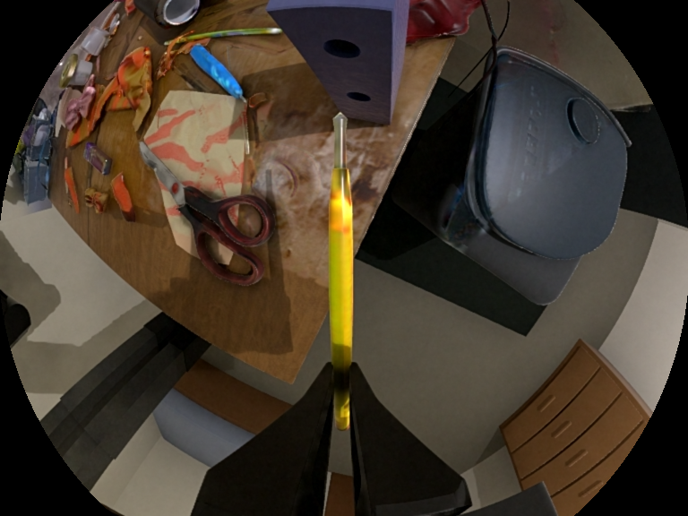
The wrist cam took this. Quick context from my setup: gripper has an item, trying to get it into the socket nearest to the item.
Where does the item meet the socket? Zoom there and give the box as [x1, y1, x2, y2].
[240, 0, 470, 230]
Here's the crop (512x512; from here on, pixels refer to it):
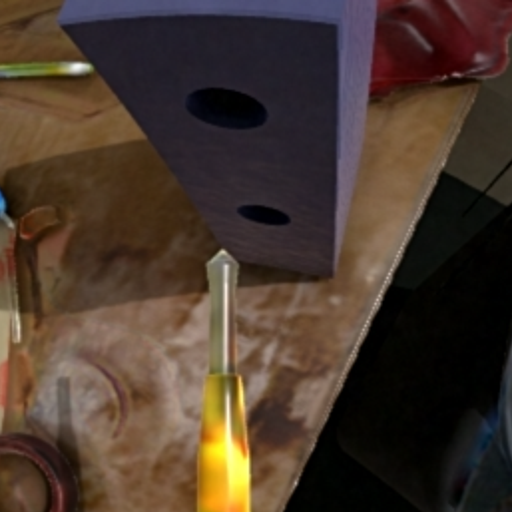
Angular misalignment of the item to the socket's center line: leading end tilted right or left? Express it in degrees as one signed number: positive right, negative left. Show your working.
Leading end at (222, 249)
30 mm back along its center line: (223, 456)
If it were straight, that would be at (178, 452)
The difference has a component of 44.1 px right
At about 7.0 px/mm, that's 44.1 / 7.0 = 6.3 mm
Its tail end leans asin(6.3 / 30) = 12° that way, so its leading end points left
Final answer: -12
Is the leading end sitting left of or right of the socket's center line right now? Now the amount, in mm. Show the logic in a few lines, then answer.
Leading end at (222, 249), socket at (226, 109)
Gap along the axis ≈ 23.1 mm
Pushed straight in, it lands at (256, 116)
Its miss has a component of 30.7 px right
Scale that way ≈ 6.86 px/mm
Offset = 30.7 / 6.86 = 4.5 mm
Final answer: 4.5 mm right
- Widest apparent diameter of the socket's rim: 86 px
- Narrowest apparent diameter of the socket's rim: 38 px
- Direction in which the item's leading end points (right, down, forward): [0.00, -0.94, -0.34]
